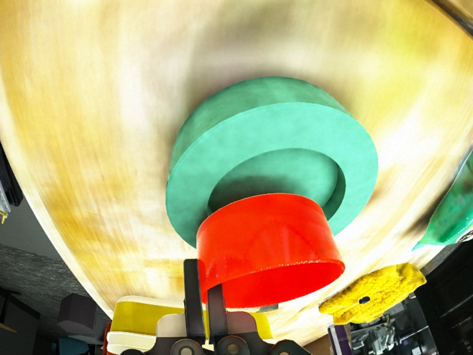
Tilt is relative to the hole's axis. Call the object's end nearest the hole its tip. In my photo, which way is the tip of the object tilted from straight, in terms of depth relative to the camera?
Toward the camera
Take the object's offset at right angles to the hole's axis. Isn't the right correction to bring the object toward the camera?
Yes
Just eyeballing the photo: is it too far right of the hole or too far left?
It's too far left.
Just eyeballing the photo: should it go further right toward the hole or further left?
It should go further right.
